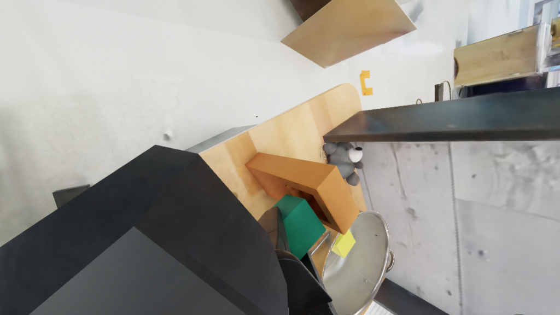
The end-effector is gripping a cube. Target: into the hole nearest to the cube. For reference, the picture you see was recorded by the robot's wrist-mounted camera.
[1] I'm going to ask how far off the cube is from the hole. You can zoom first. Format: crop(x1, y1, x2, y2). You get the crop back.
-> crop(260, 160, 360, 260)
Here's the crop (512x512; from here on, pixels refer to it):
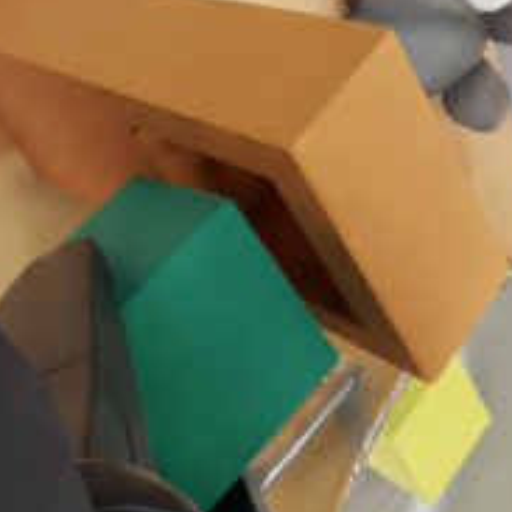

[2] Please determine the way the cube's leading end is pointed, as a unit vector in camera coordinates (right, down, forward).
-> [0.72, -0.59, 0.36]

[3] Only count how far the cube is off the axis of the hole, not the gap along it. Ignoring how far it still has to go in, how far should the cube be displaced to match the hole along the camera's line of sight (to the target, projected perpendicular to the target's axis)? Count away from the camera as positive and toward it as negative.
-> -7 mm

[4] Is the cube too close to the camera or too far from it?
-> Too far

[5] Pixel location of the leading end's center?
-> (232, 258)

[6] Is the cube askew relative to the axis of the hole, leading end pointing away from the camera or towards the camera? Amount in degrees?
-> away, 1 degree

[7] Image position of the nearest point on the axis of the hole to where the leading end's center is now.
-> (229, 238)

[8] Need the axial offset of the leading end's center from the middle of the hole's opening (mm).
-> 3 mm

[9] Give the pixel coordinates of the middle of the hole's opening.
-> (242, 223)

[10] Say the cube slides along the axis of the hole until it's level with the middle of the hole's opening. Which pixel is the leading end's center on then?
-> (244, 243)

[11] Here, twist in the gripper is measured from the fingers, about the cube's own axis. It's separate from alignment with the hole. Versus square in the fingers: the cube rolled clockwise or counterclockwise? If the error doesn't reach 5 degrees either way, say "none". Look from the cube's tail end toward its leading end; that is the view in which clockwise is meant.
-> counterclockwise

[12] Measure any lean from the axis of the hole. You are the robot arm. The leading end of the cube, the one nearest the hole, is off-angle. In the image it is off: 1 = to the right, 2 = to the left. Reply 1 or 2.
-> 1

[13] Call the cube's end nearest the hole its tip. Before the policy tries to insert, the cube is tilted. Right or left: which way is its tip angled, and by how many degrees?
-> Right, 4 degrees

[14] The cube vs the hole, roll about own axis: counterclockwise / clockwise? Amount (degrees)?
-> counterclockwise, 13 degrees

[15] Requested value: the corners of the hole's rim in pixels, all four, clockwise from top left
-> (130, 125), (271, 179), (364, 330), (220, 256)

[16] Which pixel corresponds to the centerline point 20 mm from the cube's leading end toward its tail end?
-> (137, 356)
